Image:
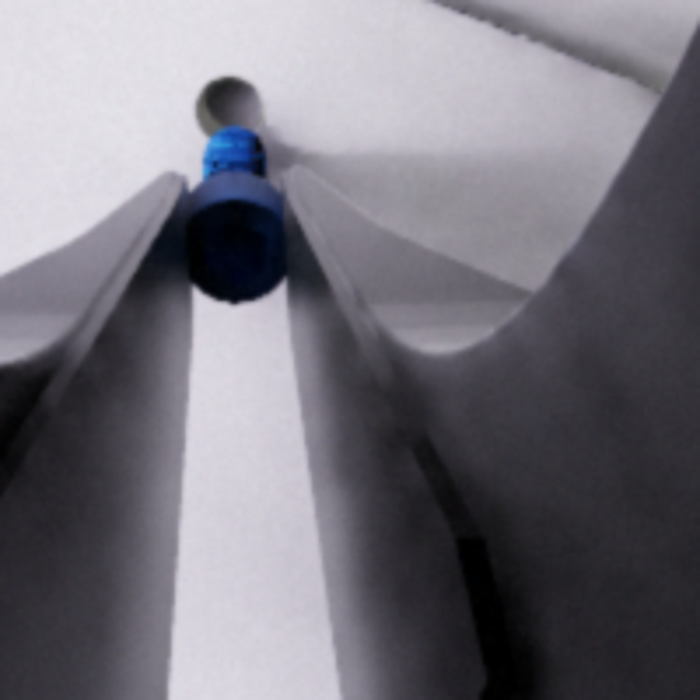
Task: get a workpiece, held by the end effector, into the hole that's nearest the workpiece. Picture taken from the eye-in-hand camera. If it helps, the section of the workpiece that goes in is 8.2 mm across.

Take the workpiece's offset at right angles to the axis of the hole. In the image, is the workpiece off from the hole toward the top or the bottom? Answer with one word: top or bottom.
bottom
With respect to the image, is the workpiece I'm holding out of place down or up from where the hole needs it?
down
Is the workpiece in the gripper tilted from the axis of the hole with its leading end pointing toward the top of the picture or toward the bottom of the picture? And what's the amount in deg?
12° up
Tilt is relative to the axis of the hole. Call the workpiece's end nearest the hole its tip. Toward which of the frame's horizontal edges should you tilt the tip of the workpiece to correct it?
Toward the bottom edge
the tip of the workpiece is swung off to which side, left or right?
left
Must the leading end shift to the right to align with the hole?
no
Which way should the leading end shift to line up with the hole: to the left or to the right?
left
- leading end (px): [234, 153]
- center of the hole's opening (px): [229, 110]
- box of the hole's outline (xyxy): [196, 77, 263, 143]
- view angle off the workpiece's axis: 22°
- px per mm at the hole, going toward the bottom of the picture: 7.4
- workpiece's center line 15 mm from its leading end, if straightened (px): [227, 176]
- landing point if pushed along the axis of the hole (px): [235, 151]
